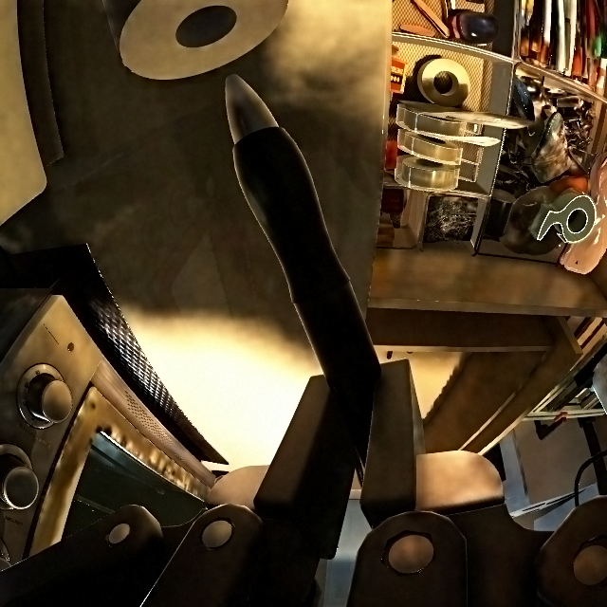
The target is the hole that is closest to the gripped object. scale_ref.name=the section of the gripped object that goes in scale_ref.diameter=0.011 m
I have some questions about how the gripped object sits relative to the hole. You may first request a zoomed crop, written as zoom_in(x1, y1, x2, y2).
zoom_in(40, 0, 350, 310)
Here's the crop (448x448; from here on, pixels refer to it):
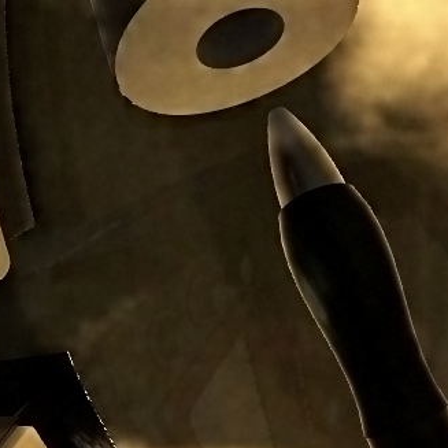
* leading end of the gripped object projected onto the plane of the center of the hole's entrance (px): (244, 47)
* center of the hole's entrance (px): (240, 39)
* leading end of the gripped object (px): (276, 111)
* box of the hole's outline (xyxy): [196, 7, 284, 68]
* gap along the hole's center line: 1.44 cm
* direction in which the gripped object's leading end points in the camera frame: [-0.37, -0.91, -0.20]

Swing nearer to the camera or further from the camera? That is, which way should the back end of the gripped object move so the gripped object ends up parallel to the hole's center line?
further

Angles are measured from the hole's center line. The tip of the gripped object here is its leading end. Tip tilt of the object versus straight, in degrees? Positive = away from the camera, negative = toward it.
+3°

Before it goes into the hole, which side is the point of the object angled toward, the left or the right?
It's angled toward the right.

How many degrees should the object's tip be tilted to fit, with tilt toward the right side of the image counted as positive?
-2°

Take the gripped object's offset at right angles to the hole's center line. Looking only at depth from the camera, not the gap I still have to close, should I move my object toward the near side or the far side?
Toward the near side.
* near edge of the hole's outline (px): (227, 14)
